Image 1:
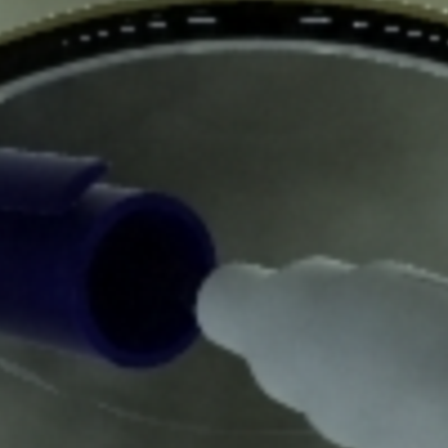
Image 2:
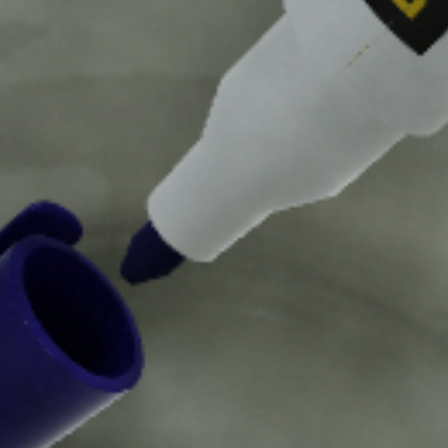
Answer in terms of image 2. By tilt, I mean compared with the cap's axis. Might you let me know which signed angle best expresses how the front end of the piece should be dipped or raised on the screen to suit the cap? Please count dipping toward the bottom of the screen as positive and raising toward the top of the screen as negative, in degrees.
-5°
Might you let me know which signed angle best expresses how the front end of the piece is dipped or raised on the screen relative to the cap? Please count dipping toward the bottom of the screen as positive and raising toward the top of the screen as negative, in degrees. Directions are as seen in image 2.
+5°
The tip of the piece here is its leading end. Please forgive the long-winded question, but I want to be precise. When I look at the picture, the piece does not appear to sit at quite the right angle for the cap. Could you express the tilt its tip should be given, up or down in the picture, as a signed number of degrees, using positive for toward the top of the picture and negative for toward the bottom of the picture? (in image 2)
+5°
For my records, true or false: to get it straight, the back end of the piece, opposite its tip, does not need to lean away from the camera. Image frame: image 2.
False
